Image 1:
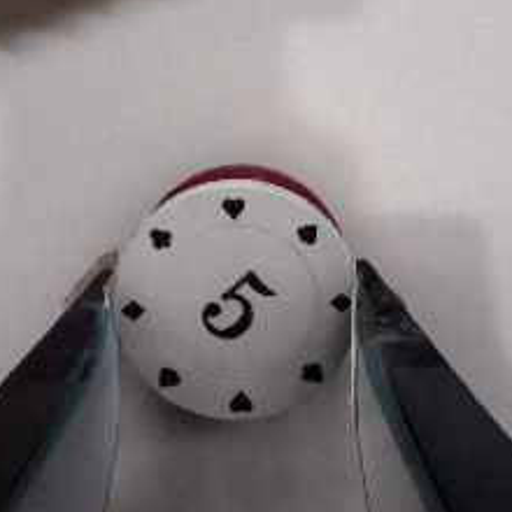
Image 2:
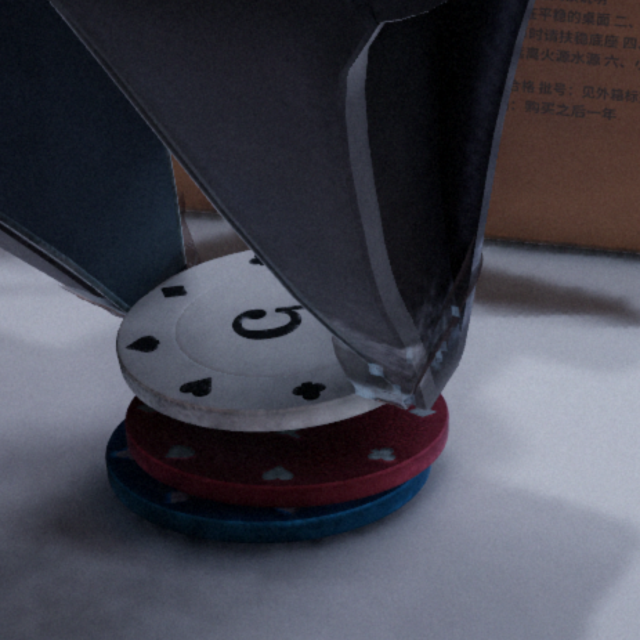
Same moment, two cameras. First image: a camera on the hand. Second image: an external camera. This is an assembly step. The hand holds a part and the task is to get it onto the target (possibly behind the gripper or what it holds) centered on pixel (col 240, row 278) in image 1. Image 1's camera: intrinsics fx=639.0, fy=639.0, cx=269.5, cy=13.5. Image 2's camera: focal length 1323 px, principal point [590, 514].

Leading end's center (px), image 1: [237, 295]
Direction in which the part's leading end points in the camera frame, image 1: [-0.01, -0.09, 1.00]
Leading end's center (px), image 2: [288, 340]
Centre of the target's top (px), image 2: [290, 408]
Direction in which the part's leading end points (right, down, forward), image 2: [0.00, 0.78, 0.62]
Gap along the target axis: 8.9 mm
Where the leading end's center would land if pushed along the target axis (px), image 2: [291, 406]
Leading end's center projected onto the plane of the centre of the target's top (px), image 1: [239, 276]
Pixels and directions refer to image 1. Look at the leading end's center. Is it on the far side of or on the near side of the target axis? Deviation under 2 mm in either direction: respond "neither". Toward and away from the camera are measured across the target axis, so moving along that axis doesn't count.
neither
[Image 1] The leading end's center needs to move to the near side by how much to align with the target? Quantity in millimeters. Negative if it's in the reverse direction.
-0.4
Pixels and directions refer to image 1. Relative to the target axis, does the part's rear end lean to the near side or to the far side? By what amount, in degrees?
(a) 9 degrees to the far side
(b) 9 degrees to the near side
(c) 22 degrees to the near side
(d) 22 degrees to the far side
a
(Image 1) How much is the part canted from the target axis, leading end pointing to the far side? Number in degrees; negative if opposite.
-9
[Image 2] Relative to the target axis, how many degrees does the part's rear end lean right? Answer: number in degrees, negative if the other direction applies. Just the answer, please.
-6
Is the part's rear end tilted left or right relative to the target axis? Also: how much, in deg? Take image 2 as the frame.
6 degrees left
